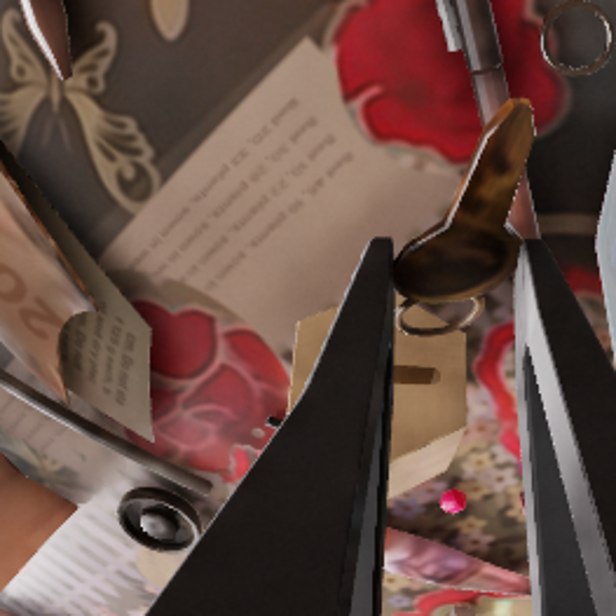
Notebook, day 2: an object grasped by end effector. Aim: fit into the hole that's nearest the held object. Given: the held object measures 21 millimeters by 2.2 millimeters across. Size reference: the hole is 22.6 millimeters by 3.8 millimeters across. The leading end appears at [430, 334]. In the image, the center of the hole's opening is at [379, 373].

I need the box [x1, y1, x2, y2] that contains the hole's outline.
[318, 360, 440, 384]
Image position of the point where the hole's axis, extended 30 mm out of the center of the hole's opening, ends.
[384, 302]
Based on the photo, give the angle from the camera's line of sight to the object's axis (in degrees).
32°
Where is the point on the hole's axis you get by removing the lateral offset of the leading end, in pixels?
[380, 350]
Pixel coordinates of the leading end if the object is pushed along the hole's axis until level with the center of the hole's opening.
[425, 357]
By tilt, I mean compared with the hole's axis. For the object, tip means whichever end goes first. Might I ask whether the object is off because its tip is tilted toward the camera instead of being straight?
Yes
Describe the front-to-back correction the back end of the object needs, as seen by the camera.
Leaning toward the camera
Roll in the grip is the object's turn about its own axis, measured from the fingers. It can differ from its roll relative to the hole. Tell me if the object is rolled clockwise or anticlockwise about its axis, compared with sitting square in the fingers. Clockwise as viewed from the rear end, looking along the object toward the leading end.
Anticlockwise
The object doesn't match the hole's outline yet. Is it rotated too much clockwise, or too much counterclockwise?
It's rotated too much counterclockwise.
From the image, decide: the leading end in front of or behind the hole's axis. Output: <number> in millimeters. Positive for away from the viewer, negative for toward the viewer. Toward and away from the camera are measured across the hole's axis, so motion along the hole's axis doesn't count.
4
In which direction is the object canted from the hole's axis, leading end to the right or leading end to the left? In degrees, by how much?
Left, 6°
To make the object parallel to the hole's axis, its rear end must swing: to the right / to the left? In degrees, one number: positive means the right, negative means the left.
-6
